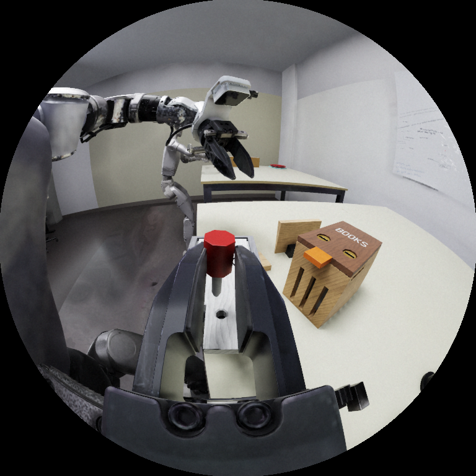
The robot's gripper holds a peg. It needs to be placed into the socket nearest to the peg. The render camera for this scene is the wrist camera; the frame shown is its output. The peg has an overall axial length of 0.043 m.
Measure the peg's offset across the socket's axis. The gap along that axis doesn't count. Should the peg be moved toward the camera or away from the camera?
toward the camera

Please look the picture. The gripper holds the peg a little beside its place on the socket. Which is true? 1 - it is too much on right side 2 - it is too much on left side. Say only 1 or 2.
2

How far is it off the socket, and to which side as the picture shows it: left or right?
2 mm to the left

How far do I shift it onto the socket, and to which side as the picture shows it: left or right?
2 mm to the right

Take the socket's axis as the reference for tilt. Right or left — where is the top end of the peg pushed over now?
It is pushed over to the right.

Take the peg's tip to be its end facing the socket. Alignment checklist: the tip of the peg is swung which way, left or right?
left

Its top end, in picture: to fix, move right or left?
left
